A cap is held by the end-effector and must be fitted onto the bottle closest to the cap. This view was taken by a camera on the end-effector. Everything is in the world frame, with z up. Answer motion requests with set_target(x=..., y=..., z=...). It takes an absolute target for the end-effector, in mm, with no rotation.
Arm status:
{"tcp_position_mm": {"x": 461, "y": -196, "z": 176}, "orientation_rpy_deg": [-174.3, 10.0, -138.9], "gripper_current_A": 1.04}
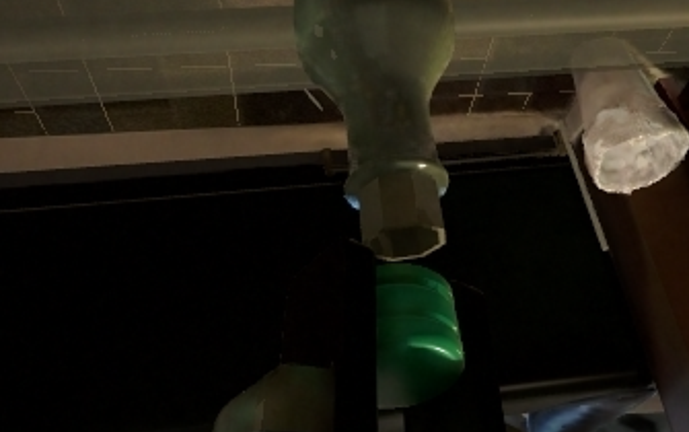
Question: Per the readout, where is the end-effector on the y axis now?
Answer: -196
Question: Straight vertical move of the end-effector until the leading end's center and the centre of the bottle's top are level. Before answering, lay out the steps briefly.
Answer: Now at {"x": 461, "y": -196, "z": 176}
Move by {"x": 0, "y": 0, "z": -16}
x: 461 + 0 = 461
y: -196 + 0 = -196
z: 176 - 16 = 160
Final answer: set_target(x=461, y=-196, z=160)
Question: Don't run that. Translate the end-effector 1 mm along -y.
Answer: set_target(x=461, y=-197, z=176)
